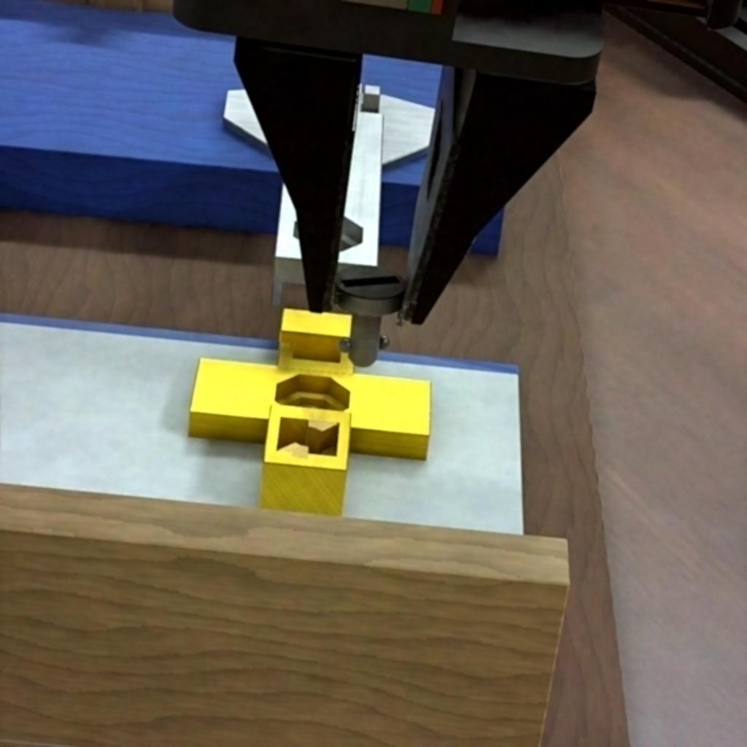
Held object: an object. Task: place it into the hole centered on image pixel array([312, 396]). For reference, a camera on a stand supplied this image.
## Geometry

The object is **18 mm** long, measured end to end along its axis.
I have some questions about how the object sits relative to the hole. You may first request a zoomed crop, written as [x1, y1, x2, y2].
[260, 170, 530, 440]
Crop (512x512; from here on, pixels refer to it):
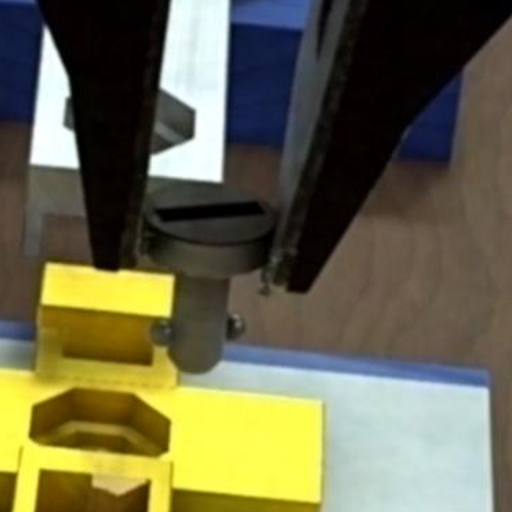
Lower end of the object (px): [193, 366]
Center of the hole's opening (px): [100, 428]
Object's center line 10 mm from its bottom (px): [201, 282]
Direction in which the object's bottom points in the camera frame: [-0.09, 0.87, 0.48]
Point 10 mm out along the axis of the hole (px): [107, 350]
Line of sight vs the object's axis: 61 deg
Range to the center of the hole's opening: 46.3 cm
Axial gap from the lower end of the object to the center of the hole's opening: 10 mm
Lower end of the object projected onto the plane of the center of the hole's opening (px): [184, 445]
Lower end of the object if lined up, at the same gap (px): [107, 350]
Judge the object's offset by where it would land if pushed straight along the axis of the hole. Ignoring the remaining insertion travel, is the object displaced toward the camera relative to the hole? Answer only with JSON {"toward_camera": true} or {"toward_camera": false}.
{"toward_camera": true}
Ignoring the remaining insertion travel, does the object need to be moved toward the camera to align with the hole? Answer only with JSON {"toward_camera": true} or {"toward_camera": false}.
{"toward_camera": false}
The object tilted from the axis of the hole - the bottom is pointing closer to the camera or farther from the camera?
Closer
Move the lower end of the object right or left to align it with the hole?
Left
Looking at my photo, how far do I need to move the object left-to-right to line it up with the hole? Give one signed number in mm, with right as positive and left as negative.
-9 mm
